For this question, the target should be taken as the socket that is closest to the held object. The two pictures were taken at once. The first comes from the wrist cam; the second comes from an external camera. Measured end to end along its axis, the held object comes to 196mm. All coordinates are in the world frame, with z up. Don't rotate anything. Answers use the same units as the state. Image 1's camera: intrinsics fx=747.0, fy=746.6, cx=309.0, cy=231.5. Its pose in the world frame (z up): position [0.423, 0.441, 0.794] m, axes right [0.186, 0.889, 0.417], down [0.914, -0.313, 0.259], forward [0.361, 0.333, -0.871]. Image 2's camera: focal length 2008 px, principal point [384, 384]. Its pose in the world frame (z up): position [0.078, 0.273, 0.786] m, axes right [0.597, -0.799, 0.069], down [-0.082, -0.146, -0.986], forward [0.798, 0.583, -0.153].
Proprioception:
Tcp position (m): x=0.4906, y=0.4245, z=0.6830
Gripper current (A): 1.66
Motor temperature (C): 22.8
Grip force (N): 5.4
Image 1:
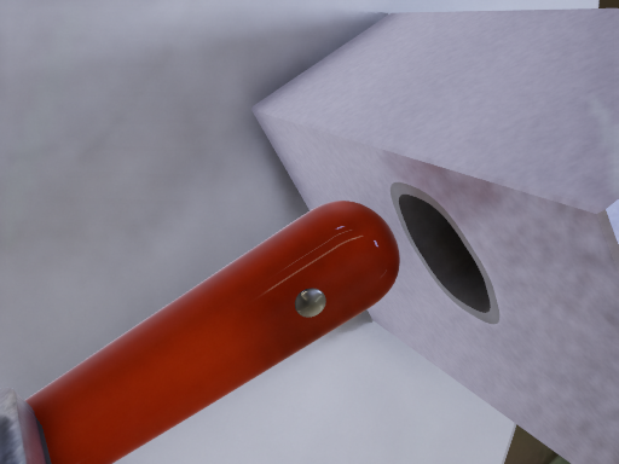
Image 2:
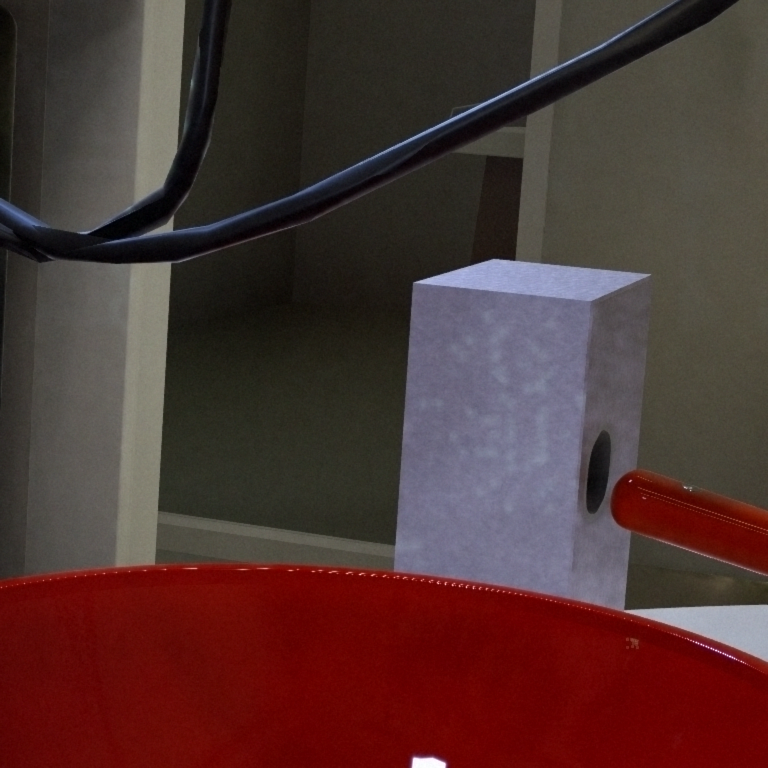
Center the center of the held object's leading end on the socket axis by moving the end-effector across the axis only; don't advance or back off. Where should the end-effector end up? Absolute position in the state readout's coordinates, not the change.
x=0.4989, y=0.4272, z=0.6852
